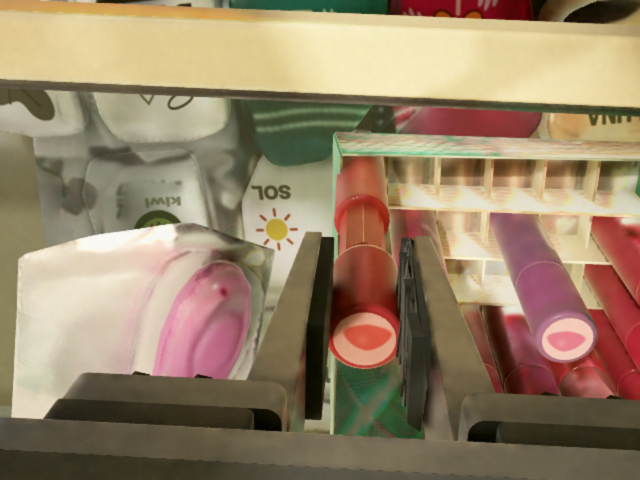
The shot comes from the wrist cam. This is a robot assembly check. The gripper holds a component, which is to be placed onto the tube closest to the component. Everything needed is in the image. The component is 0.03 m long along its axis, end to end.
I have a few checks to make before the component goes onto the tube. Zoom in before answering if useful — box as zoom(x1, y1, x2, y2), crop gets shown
zoom(250, 170, 440, 360)
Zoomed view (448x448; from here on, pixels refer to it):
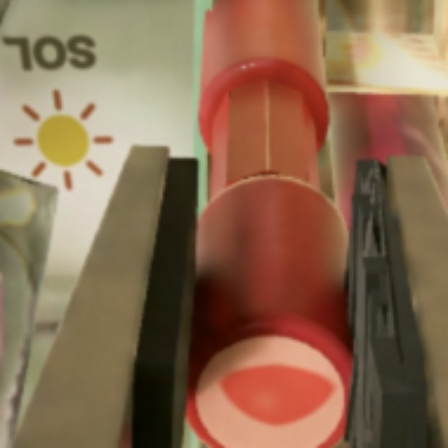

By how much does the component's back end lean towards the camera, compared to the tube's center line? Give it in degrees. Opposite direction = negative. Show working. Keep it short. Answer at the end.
Leading end at (270, 243)
30 mm back along its center line: (270, 398)
If it were straight, that would be at (274, 401)
The difference has a component of 2.9 px closer to the camera
At about 8.93 px/mm, that's 2.9 / 8.93 = 0.3 mm
Its back end leans asin(0.3 / 30) = 1° that way, so its leading end points farther from the camera
Answer: 1

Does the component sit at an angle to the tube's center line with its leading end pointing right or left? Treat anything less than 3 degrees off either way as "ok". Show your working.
Leading end at (270, 243)
30 mm back along its center line: (270, 398)
If it were straight, that would be at (274, 401)
The difference has a component of 4.4 px left
At about 10.75 px/mm, that's 4.4 / 10.75 = 0.4 mm
Its back end leans asin(0.4 / 30) = 1° that way, so its leading end points right
Answer: ok

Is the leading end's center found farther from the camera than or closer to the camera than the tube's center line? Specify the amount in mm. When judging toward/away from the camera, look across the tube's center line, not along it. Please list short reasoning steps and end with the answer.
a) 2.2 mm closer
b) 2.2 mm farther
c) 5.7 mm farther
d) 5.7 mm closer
Leading end at (270, 243), tube at (265, 220)
Gap along the axis ≈ 9.5 mm
Pushed straight on, it lands at (269, 202)
Its miss has a component of 17.2 px closer to the camera
Scale that way ≈ 7.71 px/mm
Offset = 17.2 / 7.71 = 2.2 mm
Answer: a
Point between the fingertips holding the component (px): (273, 247)
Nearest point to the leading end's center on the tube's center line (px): (266, 261)
